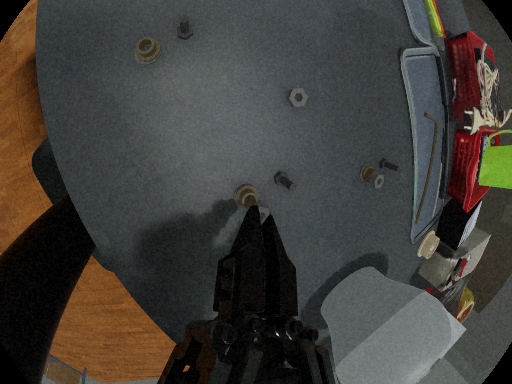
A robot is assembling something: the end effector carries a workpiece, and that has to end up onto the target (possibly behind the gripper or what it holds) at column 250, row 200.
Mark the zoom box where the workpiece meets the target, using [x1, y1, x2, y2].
[200, 170, 300, 270]
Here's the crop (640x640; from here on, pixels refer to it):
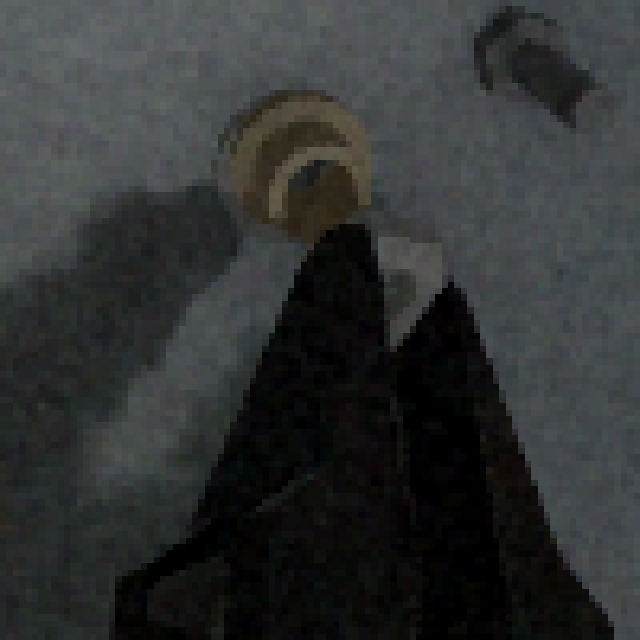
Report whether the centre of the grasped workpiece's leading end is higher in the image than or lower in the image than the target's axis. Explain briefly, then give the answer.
Leading end at [370, 266], target at [320, 194]
Gap along the axis ≈ 2.8 mm
Pushed straight on, it lands at [361, 253]
Its miss has a component of 64.3 px down in the image
Scale that way ≈ 9.64 px/mm
Offset = 64.3 / 9.64 = 6.7 mm
Answer: lower
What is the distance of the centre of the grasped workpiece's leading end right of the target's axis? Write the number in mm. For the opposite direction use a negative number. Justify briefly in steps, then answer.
Leading end at [370, 266], target at [320, 194]
Gap along the axis ≈ 2.8 mm
Pushed straight on, it lands at [361, 253]
Its miss has a component of 40.8 px right
Scale that way ≈ 10.36 px/mm
Offset = 40.8 / 10.36 = 3.9 mm
Answer: 3.9
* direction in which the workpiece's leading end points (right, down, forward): [-0.31, -0.41, 0.86]
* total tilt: 4°
